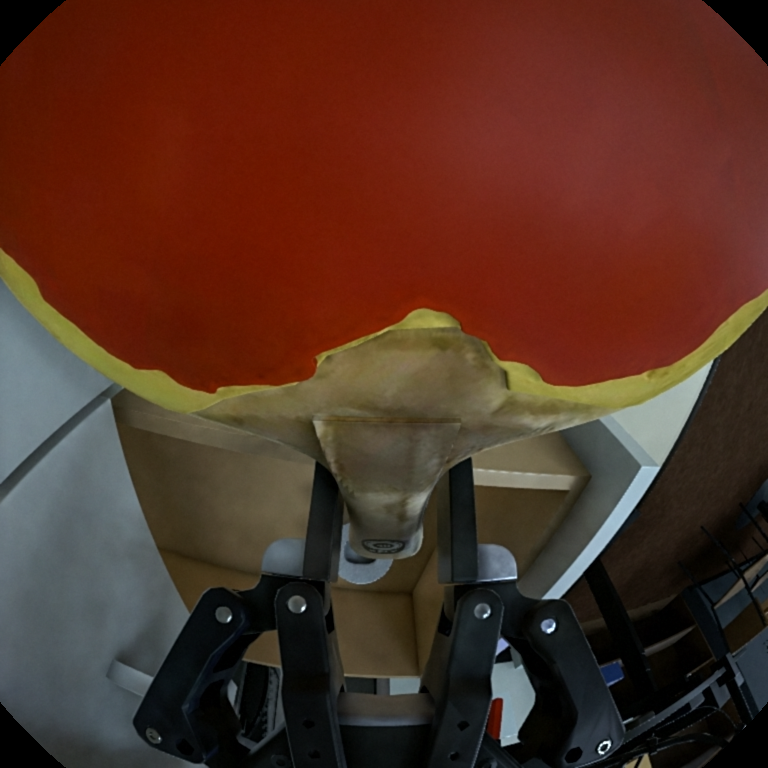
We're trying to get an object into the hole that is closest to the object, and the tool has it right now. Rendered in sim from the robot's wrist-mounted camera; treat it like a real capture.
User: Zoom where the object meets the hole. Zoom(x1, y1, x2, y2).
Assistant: zoom(300, 380, 550, 630)
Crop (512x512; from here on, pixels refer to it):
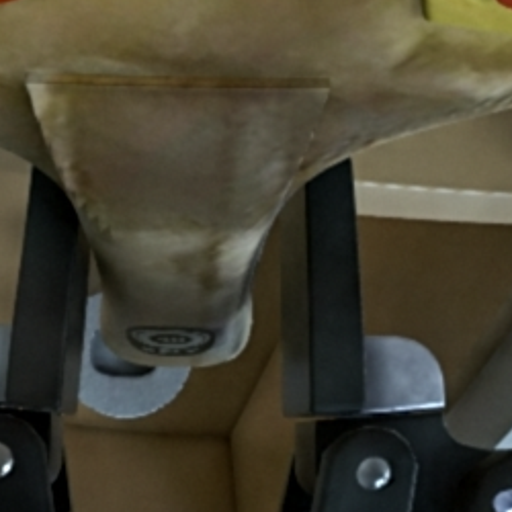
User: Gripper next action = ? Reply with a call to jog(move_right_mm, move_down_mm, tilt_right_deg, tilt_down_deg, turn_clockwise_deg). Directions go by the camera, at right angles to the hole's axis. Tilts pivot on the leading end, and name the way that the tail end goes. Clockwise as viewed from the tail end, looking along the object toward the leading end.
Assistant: jog(-3.6, 2.4, 5, 9, 0)
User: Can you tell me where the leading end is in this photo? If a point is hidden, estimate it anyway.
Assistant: [175, 314]
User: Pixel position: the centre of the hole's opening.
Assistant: [124, 352]
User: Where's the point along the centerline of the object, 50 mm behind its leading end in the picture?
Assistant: [184, 240]
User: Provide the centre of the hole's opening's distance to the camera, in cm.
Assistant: 35.6 cm
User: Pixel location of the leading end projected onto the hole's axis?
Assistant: [159, 324]
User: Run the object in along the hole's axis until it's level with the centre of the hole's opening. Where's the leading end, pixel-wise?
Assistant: [132, 347]
